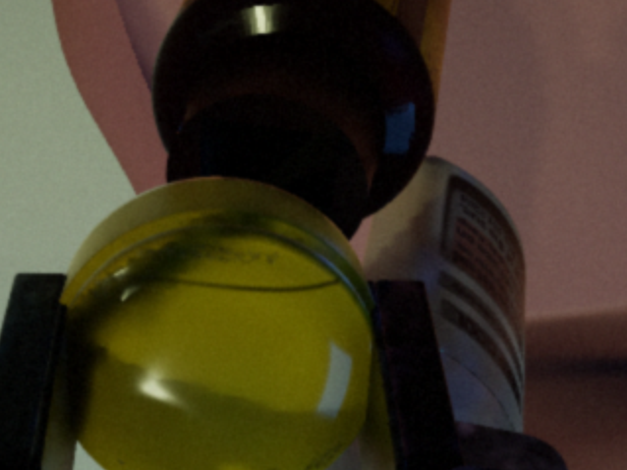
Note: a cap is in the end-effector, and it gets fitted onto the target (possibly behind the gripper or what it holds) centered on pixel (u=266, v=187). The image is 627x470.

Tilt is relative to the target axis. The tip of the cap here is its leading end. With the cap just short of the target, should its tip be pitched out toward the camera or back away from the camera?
Out toward the camera

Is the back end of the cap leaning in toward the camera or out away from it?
toward

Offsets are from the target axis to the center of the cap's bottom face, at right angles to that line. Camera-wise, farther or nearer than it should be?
Nearer

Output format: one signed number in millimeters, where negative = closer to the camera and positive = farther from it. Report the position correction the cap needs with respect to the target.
3.8

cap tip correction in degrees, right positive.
10

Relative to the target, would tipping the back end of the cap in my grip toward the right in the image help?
No

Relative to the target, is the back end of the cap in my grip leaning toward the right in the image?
Yes
